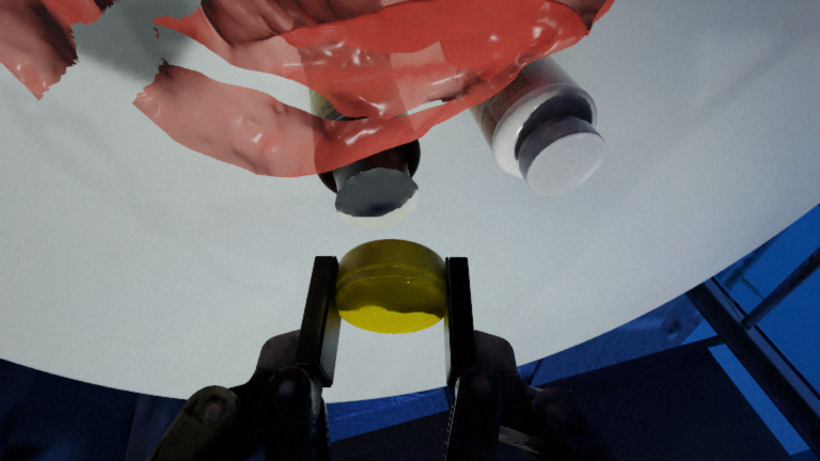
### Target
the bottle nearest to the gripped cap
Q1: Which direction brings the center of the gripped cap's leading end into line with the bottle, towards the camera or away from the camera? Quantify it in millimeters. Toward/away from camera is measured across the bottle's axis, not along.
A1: 0.2 mm towards
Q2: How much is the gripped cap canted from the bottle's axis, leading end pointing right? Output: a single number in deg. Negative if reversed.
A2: +12.5
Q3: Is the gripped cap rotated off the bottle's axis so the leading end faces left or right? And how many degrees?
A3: 12.5 deg right
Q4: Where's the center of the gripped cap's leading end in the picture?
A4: (392, 272)
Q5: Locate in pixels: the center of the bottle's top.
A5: (378, 201)
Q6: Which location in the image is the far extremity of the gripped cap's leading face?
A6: (399, 300)
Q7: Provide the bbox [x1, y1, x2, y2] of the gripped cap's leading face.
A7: [338, 238, 447, 300]
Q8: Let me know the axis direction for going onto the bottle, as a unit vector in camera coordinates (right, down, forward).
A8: [-0.21, -0.74, 0.64]
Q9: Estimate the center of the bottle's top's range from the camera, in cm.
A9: 17.2 cm
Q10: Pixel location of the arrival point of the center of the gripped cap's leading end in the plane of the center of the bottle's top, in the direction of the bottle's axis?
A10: (377, 202)
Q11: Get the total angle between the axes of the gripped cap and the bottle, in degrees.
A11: 12.5
